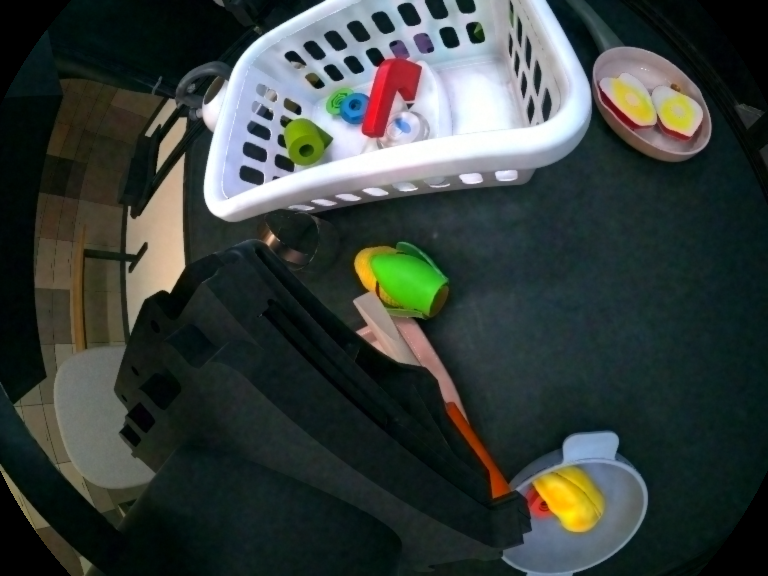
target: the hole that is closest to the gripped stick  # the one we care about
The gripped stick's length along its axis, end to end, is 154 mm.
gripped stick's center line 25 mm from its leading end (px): (387,334)

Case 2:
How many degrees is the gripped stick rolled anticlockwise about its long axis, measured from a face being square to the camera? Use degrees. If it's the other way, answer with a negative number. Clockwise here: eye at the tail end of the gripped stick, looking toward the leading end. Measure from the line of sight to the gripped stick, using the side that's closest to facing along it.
-27
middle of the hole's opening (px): (306,150)
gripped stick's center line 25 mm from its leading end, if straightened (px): (379,335)
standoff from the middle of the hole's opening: 157 mm
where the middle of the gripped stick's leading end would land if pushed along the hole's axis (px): (307,152)
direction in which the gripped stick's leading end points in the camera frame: [-0.54, -0.83, 0.18]
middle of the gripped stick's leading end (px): (362,295)
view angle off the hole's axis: 30°

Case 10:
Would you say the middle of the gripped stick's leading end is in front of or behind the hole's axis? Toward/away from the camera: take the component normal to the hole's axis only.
behind

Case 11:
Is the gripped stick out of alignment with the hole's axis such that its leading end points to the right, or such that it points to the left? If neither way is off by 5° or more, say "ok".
left

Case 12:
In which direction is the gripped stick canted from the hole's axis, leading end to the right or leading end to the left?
left

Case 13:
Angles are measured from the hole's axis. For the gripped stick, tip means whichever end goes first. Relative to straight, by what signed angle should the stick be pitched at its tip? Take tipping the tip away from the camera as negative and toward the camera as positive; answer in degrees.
-18°
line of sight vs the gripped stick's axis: 79°
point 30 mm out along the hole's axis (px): (312,167)
